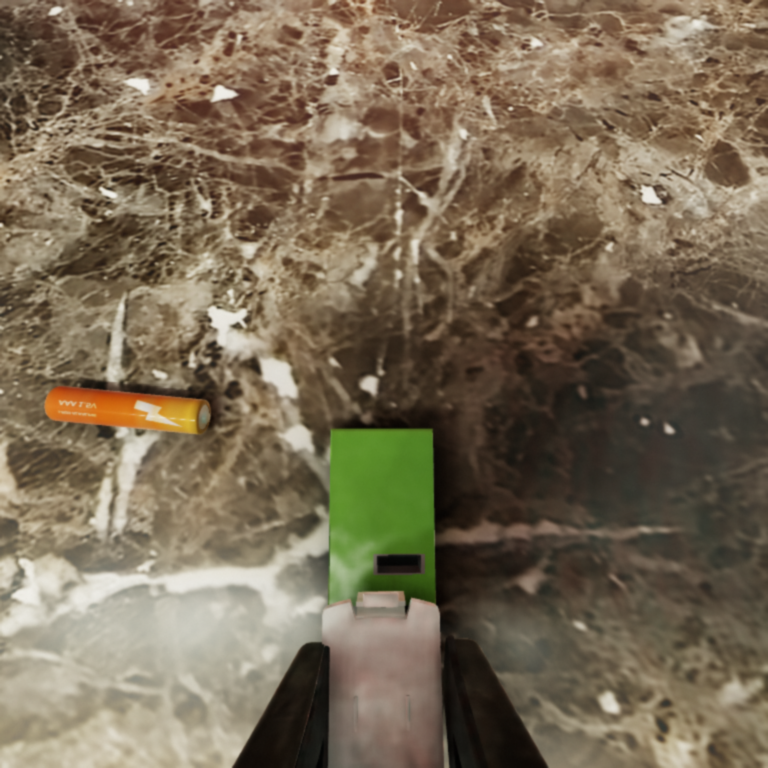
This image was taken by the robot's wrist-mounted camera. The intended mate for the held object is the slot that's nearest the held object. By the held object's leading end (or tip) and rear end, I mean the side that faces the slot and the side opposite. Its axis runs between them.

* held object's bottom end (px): x=380, y=594
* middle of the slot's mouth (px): x=399, y=564
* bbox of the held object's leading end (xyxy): [358, 589, 403, 599]
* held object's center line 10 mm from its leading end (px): x=380, y=611
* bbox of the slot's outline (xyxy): [377, 555, 421, 573]
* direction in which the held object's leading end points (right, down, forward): [-0.01, 0.14, 0.99]
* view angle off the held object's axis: 19 degrees
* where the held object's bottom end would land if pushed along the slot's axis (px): x=379, y=578
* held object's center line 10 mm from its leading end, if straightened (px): x=382, y=612
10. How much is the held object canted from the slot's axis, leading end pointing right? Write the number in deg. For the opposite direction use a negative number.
+1
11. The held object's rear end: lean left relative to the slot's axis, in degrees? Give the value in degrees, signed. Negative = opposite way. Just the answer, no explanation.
+1
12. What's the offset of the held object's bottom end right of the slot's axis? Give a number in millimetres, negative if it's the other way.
-5
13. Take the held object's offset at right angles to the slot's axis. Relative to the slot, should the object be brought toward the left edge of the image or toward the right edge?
It should be brought toward the right edge.
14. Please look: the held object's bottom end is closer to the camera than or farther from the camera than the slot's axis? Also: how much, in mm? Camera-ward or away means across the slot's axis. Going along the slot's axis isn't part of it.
3 mm farther
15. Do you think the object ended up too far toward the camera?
No
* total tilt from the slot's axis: 1 degree
